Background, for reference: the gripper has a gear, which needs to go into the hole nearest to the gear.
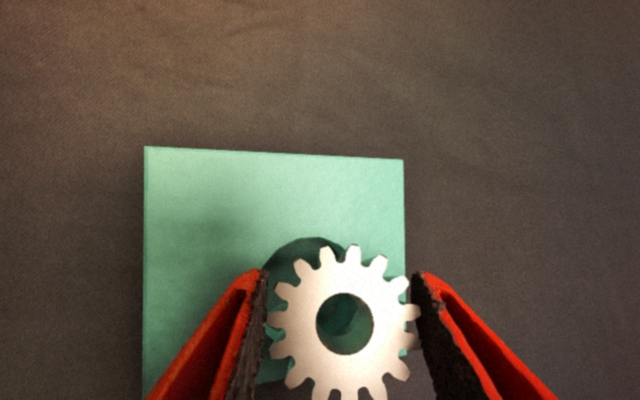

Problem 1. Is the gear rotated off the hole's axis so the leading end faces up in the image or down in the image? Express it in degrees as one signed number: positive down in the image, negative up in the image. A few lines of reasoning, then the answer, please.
Leading end at [336, 312]
20 mm back along its center line: [342, 320]
If it were straight, that would be at [363, 335]
The difference has a component of 15.5 px up in the image
At about 3.57 px/mm, that's 15.5 / 3.57 = 4.3 mm
Its tail end leans asin(4.3 / 20) = 12° that way, so its leading end points down in the image
Final answer: +12
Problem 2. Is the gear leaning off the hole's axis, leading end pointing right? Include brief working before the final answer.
Leading end at [336, 312]
20 mm back along its center line: [342, 320]
If it were straight, that would be at [363, 335]
The difference has a component of 18.9 px left
At about 3.23 px/mm, that's 18.9 / 3.23 = 5.9 mm
Its tail end leans asin(5.9 / 20) = 17° that way, so its leading end points right
Final answer: Yes
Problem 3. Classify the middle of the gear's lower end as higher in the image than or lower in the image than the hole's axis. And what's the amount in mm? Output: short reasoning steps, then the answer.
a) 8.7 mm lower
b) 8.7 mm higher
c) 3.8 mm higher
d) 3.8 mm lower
Leading end at [336, 312], hole at [310, 292]
Gap along the axis ≈ 14.2 mm
Pushed straight in, it lands at [322, 301]
Its miss has a component of 9.8 px down in the image
Scale that way ≈ 2.6 px/mm
Offset = 9.8 / 2.6 = 3.8 mm
Final answer: d
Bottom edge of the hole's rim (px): [310, 349]
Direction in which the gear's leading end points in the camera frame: [-0.03, 0.25, 0.97]
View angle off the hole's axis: 23 degrees
